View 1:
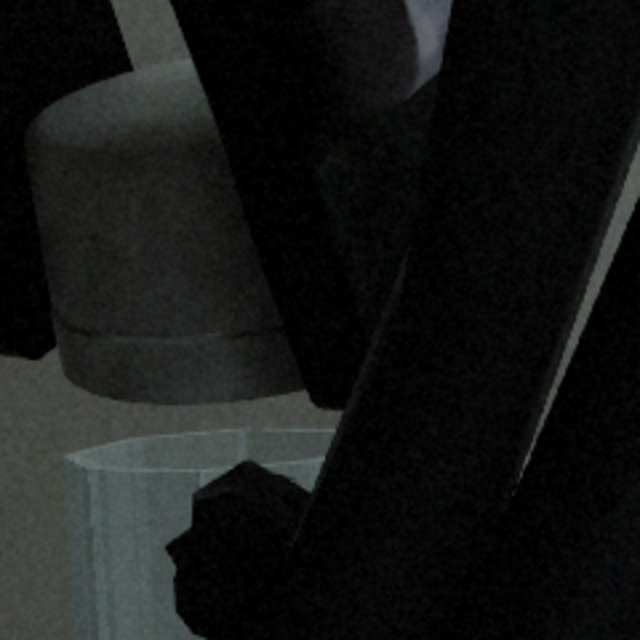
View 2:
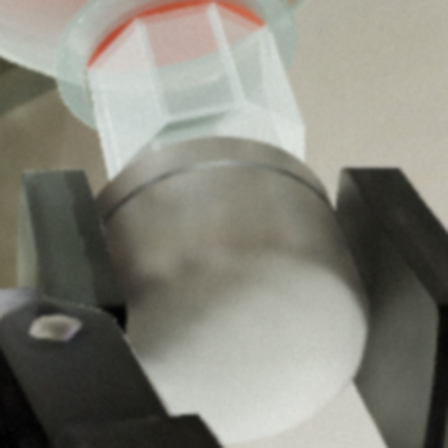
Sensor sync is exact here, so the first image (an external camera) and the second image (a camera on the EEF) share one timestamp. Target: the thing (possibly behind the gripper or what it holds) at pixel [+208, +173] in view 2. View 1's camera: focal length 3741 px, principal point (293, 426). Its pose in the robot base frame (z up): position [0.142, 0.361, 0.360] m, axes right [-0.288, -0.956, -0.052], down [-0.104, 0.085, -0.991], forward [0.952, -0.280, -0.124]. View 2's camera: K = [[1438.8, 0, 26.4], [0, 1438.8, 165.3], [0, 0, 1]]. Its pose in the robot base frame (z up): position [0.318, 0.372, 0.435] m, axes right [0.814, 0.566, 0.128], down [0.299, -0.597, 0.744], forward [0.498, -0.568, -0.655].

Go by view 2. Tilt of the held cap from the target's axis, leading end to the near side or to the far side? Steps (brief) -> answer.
Leading end at (205, 240)
20 mm back along its center line: (237, 354)
If it were straight, that would be at (243, 379)
The difference has a component of 22.2 px to the near side
At about 4.78 px/mm, that's 22.2 / 4.78 = 4.6 mm
Its tail end leans asin(4.6 / 20) = 13° that way, so its leading end points to the far side
=> far side
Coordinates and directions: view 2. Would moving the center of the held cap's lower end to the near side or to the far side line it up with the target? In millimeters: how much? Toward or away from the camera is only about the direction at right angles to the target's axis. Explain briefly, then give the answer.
View 2: leading end at (205, 240), target at (208, 173)
View 1: leading end at (255, 337), target at (224, 448)
Let g be the gap along the axis, d the offset away from view 2's camera, and s the offset to the right in view 2
s ≈ -2.5 mm
In view 2 it looks 7.8 mm out along the axis: 0.78 g + 0.63 d + 0.01 s = 7.8
In view 1 it looks 8.6 mm out along the axis: 0.99 g + 0.12 d + 0.05 s = 8.6
Solving: g = 8.6 mm, d = 1.8 mm
=> near side, 1.8 mm
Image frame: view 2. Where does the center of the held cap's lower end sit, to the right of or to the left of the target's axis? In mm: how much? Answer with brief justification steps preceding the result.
Leading end at (205, 240), target at (208, 173)
Gap along the axis ≈ 8.6 mm
Pushed straight on, it lands at (191, 186)
Its miss has a component of 20.0 px left
Scale that way ≈ 8.1 px/mm
Offset = 20.0 / 8.1 = 2.5 mm
=> left, 2.5 mm
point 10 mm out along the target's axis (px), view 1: (217, 323)
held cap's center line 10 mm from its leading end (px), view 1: (236, 217)
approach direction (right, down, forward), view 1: [0.05, 0.99, 0.12]
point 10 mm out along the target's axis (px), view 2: (226, 236)
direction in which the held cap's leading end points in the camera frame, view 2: [-0.07, -0.58, 0.81]
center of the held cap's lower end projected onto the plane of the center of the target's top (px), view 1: (261, 445)
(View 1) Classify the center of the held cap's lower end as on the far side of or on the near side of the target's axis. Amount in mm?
far side, 0.5 mm
